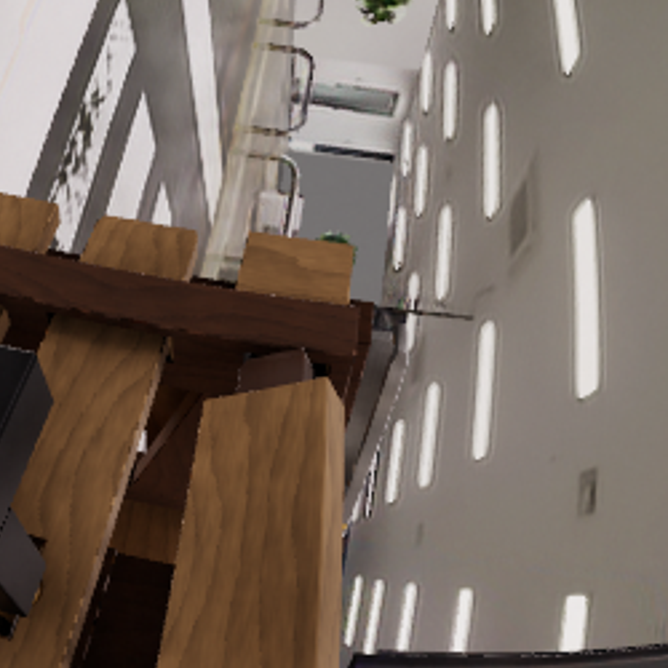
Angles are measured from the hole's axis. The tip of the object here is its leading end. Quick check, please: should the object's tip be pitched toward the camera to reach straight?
Yes

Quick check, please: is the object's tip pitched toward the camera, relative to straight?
No

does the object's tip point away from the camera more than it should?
yes

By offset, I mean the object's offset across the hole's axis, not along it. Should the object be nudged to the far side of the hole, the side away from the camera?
Yes

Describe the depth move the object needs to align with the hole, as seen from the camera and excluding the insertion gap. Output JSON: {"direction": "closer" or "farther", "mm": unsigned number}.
{"direction": "farther", "mm": 4.4}

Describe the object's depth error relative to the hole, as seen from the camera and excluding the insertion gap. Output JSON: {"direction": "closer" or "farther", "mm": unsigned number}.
{"direction": "closer", "mm": 4.4}

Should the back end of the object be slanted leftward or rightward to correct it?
It should be slanted leftward.

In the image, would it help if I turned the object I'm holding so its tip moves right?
Yes

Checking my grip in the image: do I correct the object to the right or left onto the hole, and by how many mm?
Right, 1.9 mm

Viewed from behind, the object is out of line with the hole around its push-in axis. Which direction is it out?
Counterclockwise

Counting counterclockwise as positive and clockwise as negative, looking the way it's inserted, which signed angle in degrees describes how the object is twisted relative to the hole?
26.4°

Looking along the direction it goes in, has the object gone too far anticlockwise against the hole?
Yes
